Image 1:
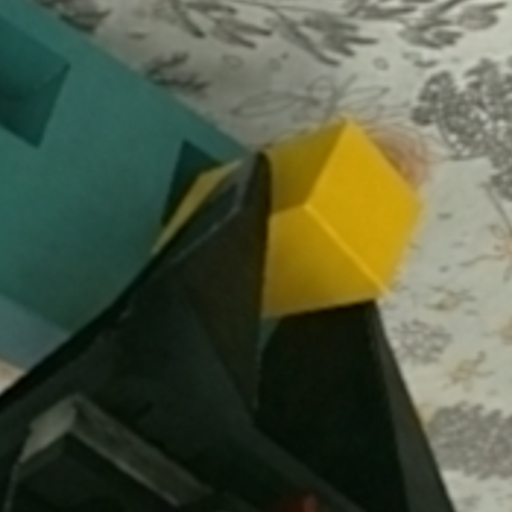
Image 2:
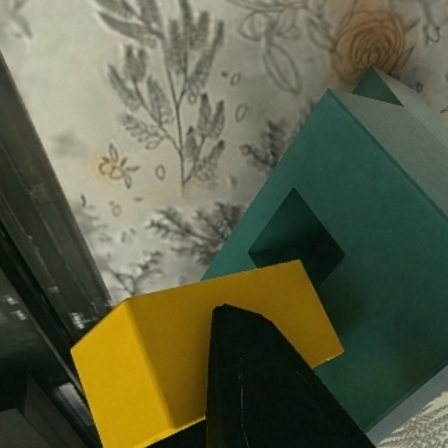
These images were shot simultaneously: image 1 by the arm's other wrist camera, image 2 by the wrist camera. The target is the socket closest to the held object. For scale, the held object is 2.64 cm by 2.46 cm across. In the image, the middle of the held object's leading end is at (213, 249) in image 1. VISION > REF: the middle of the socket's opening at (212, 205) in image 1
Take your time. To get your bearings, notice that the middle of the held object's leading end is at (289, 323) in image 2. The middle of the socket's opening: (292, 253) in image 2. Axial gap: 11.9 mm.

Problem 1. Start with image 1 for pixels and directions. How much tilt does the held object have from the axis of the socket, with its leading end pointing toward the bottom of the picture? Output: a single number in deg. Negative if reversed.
-2.1
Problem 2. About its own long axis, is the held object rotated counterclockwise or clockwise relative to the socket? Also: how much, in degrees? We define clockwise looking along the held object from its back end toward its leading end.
14.9° clockwise
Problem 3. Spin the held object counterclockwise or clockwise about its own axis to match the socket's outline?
Counterclockwise
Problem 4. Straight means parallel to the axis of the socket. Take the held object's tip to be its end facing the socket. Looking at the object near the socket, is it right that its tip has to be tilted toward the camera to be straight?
Yes
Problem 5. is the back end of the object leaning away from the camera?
no
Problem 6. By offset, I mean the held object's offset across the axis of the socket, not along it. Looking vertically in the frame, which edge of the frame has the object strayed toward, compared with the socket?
The bottom edge
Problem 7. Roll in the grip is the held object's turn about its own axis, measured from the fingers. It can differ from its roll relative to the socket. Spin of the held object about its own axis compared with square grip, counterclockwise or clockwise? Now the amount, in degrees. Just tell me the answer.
2.8° clockwise
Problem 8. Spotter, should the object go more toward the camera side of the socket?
No
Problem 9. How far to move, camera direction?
16.4 mm away from the camera.
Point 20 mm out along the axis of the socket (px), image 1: (265, 183)
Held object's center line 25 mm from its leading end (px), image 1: (284, 230)
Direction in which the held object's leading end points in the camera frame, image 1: [-0.60, 0.25, 0.76]
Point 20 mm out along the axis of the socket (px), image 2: (239, 258)
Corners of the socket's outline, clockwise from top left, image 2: (293, 186), (346, 255), (290, 319), (247, 252)
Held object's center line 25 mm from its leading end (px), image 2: (215, 349)
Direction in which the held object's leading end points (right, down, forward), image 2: [0.67, -0.10, 0.73]
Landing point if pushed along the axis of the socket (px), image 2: (318, 317)
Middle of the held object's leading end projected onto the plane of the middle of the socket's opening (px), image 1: (181, 260)
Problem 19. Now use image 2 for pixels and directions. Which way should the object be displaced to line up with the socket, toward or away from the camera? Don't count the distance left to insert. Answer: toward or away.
away
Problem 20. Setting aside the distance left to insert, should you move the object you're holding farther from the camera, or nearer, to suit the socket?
Farther
